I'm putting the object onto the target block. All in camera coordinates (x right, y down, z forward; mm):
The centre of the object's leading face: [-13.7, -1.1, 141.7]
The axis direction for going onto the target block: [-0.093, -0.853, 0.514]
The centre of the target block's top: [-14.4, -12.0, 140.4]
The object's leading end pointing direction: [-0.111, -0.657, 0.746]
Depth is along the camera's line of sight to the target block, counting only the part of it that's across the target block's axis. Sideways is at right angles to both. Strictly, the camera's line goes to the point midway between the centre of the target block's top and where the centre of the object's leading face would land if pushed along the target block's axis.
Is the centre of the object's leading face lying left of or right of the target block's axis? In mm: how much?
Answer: Right, 0.3 mm

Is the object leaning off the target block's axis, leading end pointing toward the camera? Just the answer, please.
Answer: No

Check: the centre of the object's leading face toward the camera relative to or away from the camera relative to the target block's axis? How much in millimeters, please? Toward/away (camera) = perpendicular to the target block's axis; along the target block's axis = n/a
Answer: Away, 6.7 mm
